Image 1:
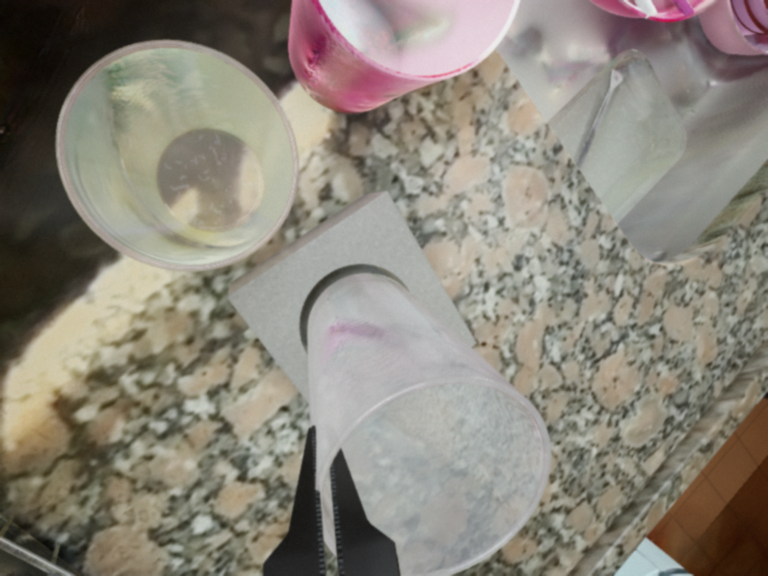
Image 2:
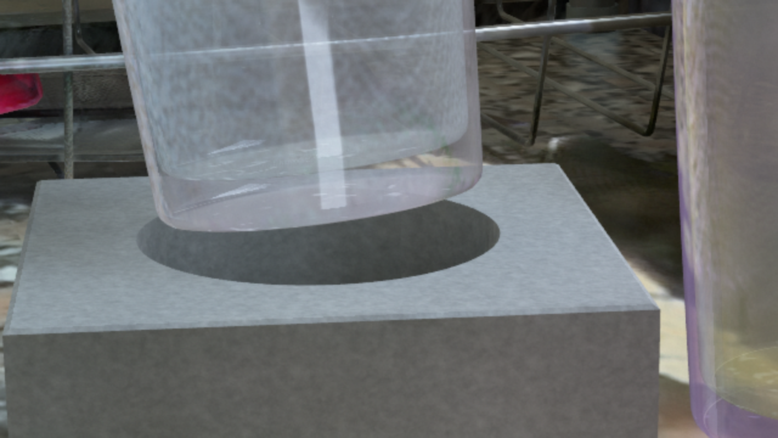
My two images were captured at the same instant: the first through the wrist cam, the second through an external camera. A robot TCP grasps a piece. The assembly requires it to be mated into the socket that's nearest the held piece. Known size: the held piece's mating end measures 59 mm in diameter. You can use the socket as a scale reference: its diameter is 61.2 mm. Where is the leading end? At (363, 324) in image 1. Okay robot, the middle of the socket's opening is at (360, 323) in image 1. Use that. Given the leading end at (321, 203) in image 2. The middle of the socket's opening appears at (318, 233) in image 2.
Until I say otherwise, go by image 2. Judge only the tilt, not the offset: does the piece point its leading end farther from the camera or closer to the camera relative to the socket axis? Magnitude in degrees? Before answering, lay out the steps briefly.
If it were straight, the piece would be seen about 75° from end-on
It's seen about 82° from end-on
Its rear end leans 82 - 75 = 7° farther from the camera, so its leading end points closer to the camera
=> 7° closer
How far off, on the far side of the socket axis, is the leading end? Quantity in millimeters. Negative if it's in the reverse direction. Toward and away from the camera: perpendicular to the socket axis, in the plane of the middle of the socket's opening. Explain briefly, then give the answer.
Image 2: leading end at (321, 203), socket at (318, 233)
Image 1: leading end at (363, 324), socket at (360, 323)
Let g be the gap along the axis, d the offset away from image 2's camera, and s the offset to the right in image 2
s ≈ 0.6 mm
In image 2 it looks 4.9 mm out along the axis: 0.96 g + 0.27 d = 4.9
In image 1 it looks 0.7 mm across the axis (right is positive): -0.97 d + 0.23 s = 0.7
Solving: g = 5.3 mm, d = -0.6 mm
=> -0.6
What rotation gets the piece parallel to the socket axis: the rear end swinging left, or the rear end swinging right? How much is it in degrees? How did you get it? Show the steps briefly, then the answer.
Leading end at (321, 203)
30 mm back along its center line: (298, 25)
If it were straight, that would be at (318, 27)
The difference has a component of 19.9 px left
At about 6.05 px/mm, that's 19.9 / 6.05 = 3.3 mm
Its rear end leans asin(3.3 / 30) = 6° that way, so its leading end points right
=> 6° right
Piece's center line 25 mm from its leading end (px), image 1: (373, 346)
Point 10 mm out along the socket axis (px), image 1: (364, 328)
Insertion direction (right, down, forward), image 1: [-0.28, -0.16, 0.95]
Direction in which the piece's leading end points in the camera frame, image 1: [-0.23, -0.31, 0.92]
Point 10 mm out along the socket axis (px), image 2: (317, 175)
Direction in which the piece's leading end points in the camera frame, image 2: [0.12, 0.98, 0.14]
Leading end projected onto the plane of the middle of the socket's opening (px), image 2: (322, 233)
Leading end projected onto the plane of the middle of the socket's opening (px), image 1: (360, 322)
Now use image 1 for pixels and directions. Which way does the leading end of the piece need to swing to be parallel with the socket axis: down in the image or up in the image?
Down
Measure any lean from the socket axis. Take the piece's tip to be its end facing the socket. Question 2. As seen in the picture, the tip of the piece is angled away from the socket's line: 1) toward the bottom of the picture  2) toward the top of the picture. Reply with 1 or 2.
2
